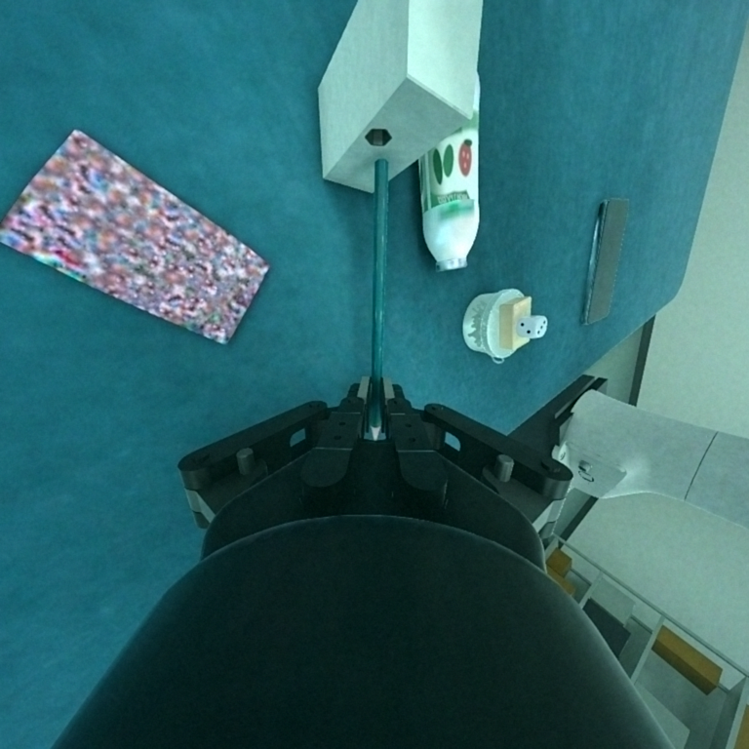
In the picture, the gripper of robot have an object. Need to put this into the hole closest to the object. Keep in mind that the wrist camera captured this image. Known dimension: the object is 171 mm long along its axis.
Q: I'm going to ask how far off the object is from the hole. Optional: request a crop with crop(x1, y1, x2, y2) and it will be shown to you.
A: crop(320, 120, 440, 240)
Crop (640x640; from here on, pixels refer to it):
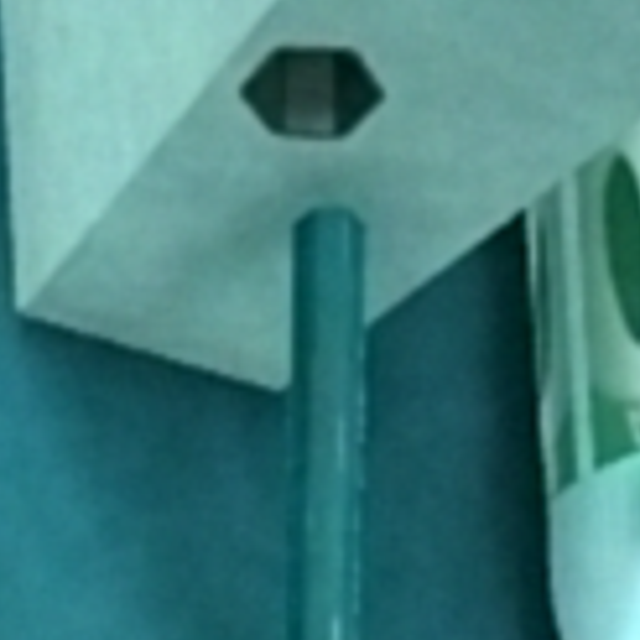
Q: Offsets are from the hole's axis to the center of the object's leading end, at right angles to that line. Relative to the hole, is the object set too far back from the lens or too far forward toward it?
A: Too far back from the lens, 11.6 mm.
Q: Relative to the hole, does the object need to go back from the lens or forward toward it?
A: Forward toward the lens, 11.6 mm.
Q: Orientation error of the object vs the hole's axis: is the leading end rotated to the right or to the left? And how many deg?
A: 1° right
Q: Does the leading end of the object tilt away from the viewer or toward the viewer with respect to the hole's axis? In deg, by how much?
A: 2° toward
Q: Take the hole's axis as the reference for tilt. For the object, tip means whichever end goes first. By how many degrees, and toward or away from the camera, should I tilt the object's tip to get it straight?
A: 2 degrees, away from the camera.
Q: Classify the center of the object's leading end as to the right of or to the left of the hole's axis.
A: Right
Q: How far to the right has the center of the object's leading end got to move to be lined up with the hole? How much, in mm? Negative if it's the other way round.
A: -1.7
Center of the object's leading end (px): (329, 221)
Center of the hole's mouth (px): (312, 94)
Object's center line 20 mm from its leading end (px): (324, 463)
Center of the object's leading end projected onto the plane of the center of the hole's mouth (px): (330, 179)
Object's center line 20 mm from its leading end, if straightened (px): (329, 460)
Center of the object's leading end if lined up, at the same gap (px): (312, 142)
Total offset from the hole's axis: 11.8 mm
